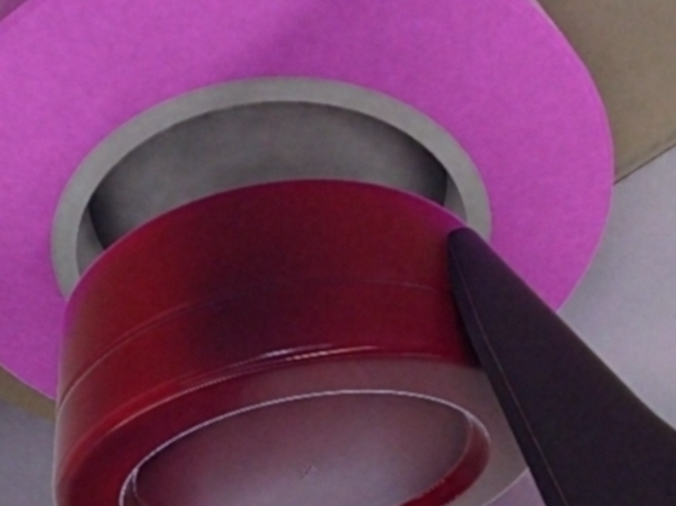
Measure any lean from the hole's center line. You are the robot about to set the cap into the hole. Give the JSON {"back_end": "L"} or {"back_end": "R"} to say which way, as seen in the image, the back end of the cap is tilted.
{"back_end": "R"}

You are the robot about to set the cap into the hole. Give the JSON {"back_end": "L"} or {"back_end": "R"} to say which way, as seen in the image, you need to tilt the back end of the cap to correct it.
{"back_end": "L"}

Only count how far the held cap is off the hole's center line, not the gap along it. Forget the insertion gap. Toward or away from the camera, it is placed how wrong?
Too much toward the camera

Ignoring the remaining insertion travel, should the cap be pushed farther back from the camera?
Yes.

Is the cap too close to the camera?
Yes.

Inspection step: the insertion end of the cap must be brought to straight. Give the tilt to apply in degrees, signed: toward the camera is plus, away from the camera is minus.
-4.7°

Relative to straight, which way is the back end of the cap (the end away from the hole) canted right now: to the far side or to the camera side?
Far side

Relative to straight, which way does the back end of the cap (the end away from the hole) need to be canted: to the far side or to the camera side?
Camera side
